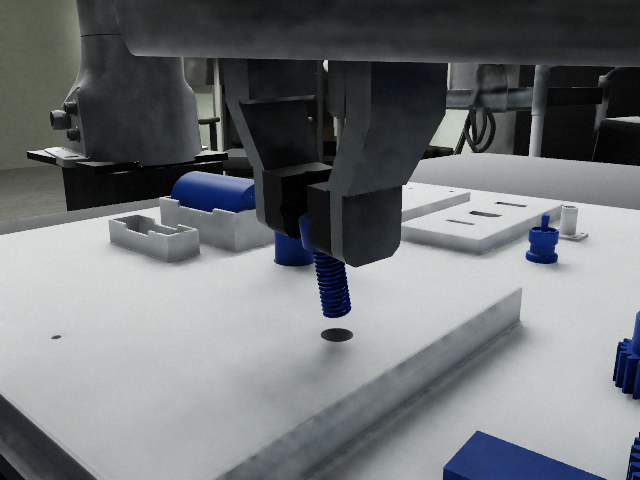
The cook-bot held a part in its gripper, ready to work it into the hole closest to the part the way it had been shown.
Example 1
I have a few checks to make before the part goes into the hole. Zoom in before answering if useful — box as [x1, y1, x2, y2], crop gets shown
[260, 230, 420, 390]
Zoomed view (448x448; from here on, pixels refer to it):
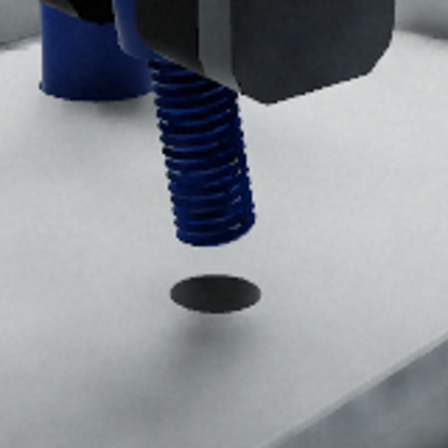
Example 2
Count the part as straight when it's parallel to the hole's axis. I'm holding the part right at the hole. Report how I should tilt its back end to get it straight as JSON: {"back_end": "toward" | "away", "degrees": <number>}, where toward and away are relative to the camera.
{"back_end": "away", "degrees": 4}
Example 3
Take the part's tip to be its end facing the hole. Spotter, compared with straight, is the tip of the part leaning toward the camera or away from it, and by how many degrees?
Away from the camera, 4°
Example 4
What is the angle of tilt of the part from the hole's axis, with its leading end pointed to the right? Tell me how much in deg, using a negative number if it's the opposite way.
8
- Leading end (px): (216, 229)
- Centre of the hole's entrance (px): (215, 292)
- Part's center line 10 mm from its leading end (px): (202, 136)
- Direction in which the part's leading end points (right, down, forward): [0.15, 0.94, 0.32]
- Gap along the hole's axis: 7.0 mm
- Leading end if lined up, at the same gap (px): (215, 227)
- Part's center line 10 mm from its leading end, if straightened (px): (217, 133)
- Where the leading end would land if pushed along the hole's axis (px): (216, 294)
